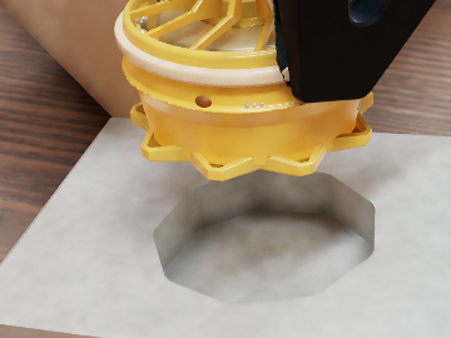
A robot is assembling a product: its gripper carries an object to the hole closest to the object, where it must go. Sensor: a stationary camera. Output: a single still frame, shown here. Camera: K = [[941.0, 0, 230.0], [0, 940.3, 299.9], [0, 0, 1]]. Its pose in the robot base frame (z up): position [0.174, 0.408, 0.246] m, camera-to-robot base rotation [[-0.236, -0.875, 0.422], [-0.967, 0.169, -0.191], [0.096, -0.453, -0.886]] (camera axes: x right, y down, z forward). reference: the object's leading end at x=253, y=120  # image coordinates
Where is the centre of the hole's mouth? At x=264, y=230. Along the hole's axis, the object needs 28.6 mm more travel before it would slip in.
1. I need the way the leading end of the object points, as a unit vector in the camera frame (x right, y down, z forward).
[0.06, 0.77, 0.63]
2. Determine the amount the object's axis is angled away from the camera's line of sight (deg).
61.6
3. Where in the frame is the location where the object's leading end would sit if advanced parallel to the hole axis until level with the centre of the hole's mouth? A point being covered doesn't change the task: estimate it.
x=265, y=231
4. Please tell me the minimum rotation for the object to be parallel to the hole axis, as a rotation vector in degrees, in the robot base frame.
[-3, -1, 2]
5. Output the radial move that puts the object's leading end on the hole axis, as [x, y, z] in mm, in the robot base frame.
[0.3, 0.2, -0.2]
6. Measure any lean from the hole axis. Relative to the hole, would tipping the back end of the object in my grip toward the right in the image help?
No
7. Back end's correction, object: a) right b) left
b
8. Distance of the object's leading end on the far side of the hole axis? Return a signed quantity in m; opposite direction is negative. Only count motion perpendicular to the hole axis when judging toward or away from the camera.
-0.0003
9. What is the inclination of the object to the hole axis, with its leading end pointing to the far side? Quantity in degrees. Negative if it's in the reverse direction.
-1.5
